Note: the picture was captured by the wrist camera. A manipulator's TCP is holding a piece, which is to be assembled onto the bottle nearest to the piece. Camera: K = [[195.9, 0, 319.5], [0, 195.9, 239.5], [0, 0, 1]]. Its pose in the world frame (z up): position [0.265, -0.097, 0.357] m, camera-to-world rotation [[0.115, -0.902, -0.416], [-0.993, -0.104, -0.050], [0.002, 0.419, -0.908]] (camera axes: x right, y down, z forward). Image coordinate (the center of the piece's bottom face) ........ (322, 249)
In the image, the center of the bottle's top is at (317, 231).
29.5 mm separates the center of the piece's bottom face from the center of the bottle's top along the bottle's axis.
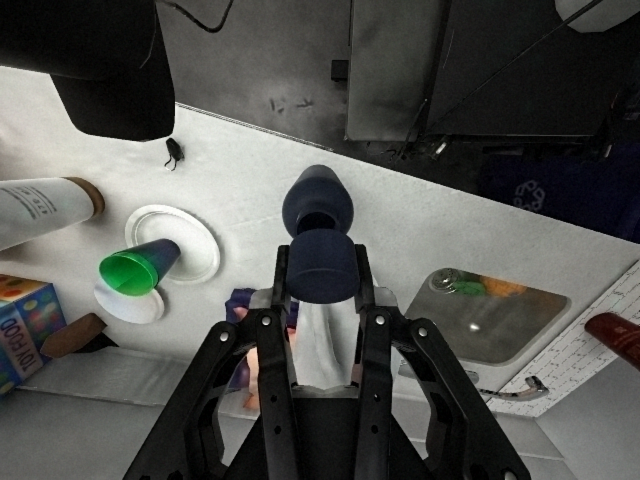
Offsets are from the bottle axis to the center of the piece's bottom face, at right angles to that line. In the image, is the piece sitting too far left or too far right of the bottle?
Right
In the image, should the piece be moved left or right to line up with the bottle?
Left
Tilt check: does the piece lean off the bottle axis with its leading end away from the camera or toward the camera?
Toward
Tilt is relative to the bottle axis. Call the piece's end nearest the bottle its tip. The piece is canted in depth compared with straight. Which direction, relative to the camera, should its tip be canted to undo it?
Away from the camera
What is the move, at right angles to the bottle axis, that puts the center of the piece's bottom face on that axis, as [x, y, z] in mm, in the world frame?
[0.2, 3.5, 0.0]
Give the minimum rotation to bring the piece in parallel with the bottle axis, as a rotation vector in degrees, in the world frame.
[-3, 25, 0]
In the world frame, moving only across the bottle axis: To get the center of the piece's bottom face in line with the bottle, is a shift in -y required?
No
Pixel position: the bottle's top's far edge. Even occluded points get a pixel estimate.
(317, 252)
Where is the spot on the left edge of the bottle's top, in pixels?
(294, 231)
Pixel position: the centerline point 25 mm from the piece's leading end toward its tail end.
(322, 284)
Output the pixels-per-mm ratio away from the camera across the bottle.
1.2
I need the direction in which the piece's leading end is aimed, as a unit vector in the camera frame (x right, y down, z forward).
[0.00, -0.76, 0.65]
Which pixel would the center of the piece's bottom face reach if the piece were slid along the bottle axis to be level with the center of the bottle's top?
(321, 232)
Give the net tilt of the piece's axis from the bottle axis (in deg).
25 deg
